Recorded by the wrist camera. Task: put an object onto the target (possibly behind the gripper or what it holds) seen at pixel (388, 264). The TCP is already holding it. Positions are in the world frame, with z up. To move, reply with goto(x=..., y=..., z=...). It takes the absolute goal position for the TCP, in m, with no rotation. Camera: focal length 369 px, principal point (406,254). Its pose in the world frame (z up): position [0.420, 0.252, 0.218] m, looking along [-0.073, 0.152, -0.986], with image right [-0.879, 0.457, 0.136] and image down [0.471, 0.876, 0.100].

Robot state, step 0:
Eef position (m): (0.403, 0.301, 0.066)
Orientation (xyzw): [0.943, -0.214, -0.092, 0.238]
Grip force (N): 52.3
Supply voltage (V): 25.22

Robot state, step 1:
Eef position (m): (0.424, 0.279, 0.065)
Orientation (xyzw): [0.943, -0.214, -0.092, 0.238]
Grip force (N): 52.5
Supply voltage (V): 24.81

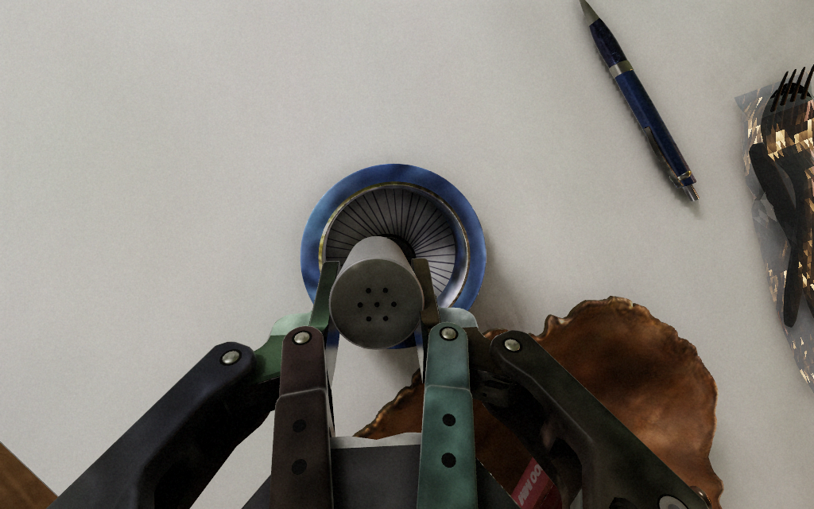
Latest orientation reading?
[0.943, -0.214, -0.092, 0.238]
